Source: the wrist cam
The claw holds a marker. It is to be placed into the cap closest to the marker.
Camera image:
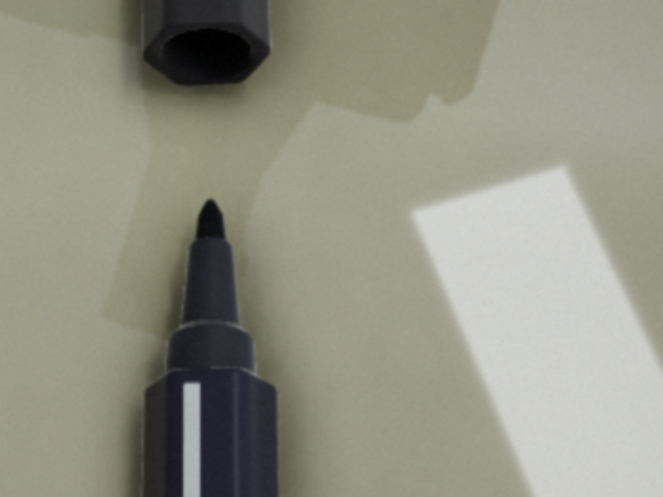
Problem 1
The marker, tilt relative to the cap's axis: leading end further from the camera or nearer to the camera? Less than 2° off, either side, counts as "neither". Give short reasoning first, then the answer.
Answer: Leading end at (210, 199)
20 mm back along its center line: (210, 415)
If it were straight, that would be at (214, 415)
The difference has a component of 0.2 px nearer to the camera
At about 3.94 px/mm, that's 0.2 / 3.94 = 0.1 mm
Its back end leans asin(0.1 / 20) = 0° that way
Answer: neither
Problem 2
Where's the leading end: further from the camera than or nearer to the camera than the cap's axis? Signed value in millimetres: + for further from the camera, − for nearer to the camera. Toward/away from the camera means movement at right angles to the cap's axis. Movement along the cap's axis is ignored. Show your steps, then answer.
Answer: Leading end at (210, 199), cap at (206, 55)
Gap along the axis ≈ 13.2 mm
Pushed straight in, it lands at (207, 70)
Its miss has a component of 14.5 px further from the camera
Scale that way ≈ 6.16 px/mm
Offset = 14.5 / 6.16 = 2.4 mm
Answer: +2.4
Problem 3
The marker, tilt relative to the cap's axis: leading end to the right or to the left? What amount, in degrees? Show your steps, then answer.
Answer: Leading end at (210, 199)
20 mm back along its center line: (210, 415)
If it were straight, that would be at (214, 415)
The difference has a component of 4.3 px to the left
At about 12.18 px/mm, that's 4.3 / 12.18 = 0.4 mm
Its back end leans asin(0.4 / 20) = 1° that way, so its leading end points to the right
Answer: Right, 1°
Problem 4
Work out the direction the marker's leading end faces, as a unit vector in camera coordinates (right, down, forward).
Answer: [0.00, -0.92, 0.38]
